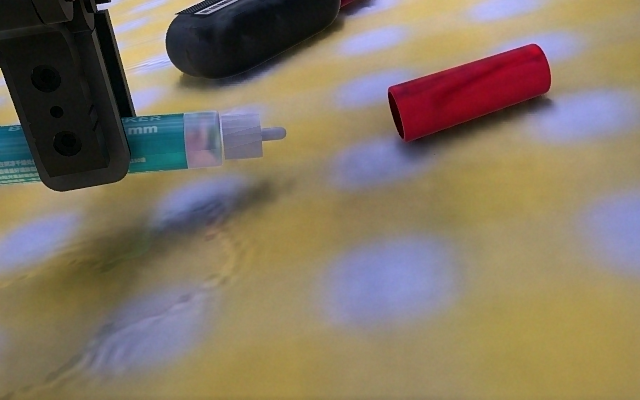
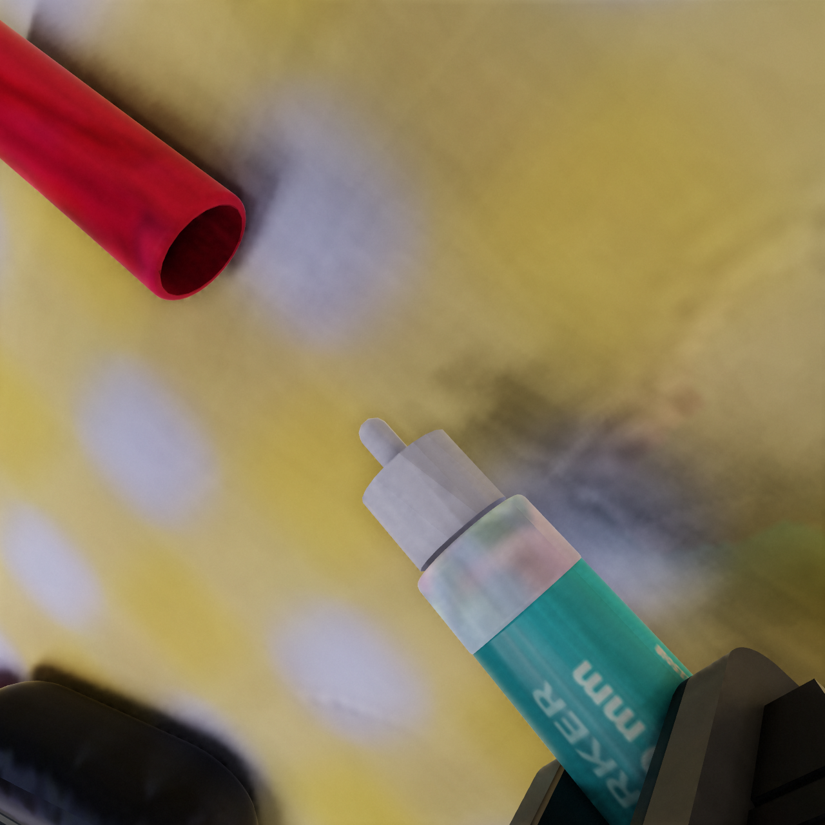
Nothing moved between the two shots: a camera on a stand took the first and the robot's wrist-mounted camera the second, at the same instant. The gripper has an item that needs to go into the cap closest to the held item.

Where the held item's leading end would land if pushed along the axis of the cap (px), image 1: [391, 98]
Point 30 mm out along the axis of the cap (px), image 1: [294, 148]

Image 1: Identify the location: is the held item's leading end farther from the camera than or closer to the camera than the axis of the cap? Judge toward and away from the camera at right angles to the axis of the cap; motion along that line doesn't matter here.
Closer

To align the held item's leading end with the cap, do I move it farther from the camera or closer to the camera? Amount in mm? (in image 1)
Farther, 0.7 mm
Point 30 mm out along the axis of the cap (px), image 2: [383, 397]
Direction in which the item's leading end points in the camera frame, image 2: [-0.65, -0.70, 0.30]

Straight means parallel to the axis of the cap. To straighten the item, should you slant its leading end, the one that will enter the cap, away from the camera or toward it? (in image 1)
toward

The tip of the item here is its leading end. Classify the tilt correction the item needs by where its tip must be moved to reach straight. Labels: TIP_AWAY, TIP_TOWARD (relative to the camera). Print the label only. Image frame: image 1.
TIP_TOWARD
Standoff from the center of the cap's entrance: 30.6 mm

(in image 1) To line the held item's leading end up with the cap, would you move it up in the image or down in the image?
Down

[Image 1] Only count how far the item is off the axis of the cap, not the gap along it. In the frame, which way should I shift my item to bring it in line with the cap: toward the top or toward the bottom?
bottom
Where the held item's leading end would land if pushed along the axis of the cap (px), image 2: [173, 266]

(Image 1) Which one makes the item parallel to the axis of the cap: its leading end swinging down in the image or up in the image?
Up
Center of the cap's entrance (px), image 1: [396, 115]
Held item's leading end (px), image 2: [364, 422]
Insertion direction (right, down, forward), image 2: [-0.77, -0.62, 0.11]
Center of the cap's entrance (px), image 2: [202, 250]
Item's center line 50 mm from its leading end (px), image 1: [100, 148]
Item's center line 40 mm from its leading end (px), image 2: [615, 705]
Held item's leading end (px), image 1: [286, 132]

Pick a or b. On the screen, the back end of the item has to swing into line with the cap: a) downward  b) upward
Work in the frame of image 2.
b

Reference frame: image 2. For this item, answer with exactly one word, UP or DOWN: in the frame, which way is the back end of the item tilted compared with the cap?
DOWN

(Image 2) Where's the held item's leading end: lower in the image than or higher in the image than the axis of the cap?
Lower

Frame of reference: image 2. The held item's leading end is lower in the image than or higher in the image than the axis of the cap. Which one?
Lower
